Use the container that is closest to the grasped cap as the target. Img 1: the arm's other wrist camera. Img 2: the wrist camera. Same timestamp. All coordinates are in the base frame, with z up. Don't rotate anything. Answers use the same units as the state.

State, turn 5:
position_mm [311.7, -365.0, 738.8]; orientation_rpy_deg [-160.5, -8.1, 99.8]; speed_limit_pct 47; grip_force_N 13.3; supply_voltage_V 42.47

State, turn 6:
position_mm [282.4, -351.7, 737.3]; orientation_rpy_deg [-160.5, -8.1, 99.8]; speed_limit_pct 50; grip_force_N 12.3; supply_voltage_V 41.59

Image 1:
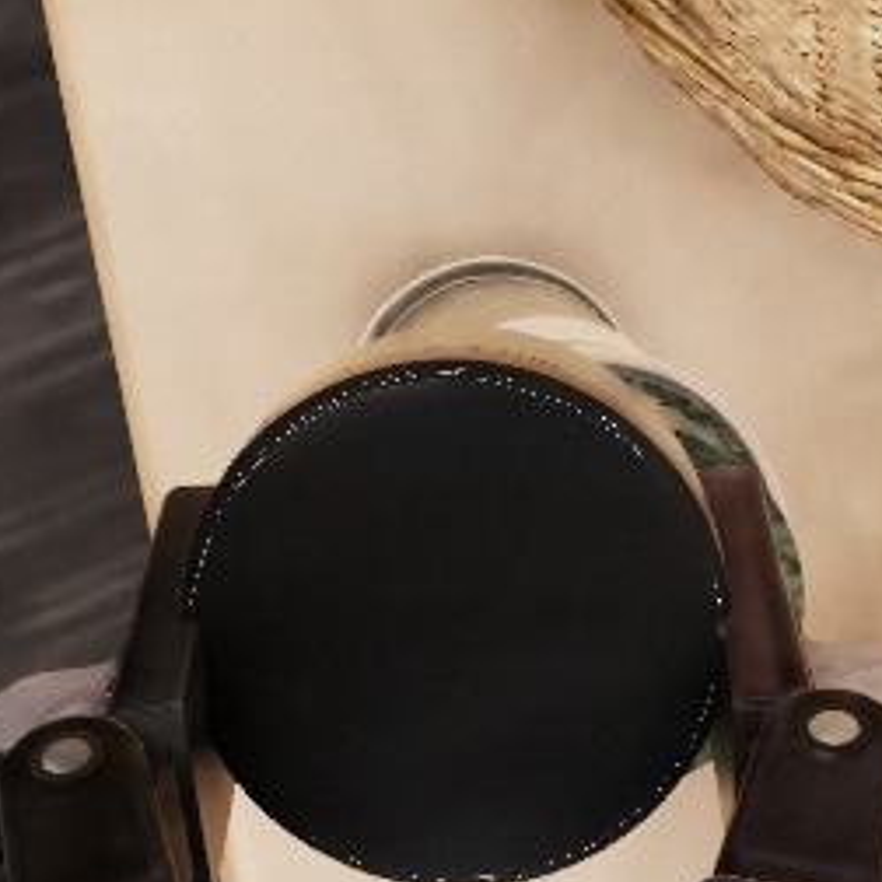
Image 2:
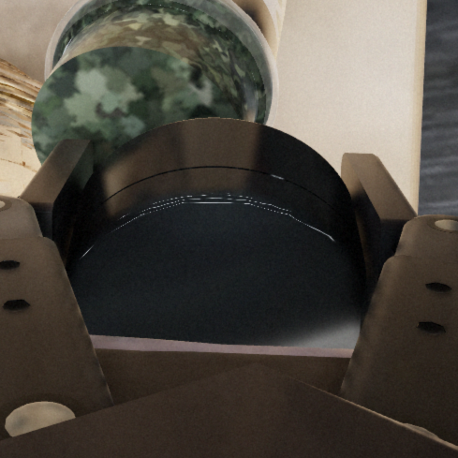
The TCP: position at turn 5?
[311.7, -365.0, 738.8]
